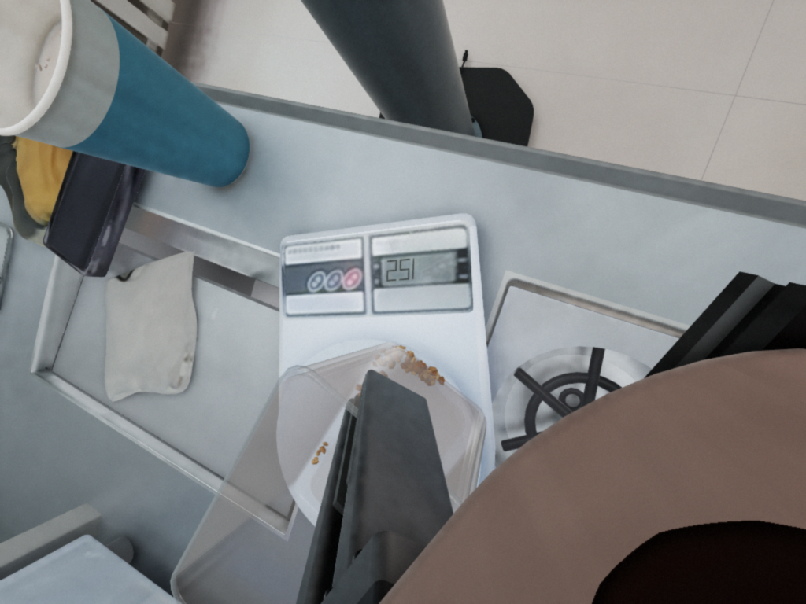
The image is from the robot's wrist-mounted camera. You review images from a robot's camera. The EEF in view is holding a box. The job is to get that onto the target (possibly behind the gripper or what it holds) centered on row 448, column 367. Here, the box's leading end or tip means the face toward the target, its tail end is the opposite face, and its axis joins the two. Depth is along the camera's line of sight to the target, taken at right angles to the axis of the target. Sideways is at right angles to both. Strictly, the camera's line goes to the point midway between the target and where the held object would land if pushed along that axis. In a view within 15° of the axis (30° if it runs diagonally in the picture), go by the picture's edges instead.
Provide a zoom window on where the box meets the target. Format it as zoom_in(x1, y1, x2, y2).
zoom_in(130, 154, 580, 604)
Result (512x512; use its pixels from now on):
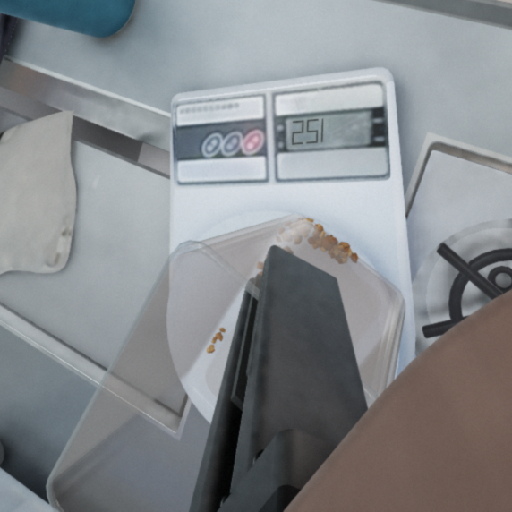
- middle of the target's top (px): (270,335)
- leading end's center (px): (285,343)
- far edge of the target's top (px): (198,412)
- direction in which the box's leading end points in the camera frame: [0.37, -0.09, 0.93]
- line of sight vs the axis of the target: 32 deg
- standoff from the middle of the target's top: 15.1 mm
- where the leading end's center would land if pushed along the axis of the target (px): (295,331)
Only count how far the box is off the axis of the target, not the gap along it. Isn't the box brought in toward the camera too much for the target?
Yes
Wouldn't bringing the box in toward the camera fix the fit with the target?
No
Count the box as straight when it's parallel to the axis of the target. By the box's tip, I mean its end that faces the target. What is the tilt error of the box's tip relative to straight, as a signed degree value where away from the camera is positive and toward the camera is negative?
-6°
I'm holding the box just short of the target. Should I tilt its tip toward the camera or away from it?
Away from the camera.
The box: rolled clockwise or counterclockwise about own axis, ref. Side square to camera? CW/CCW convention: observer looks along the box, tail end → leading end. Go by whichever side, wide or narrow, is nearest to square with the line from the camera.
counterclockwise
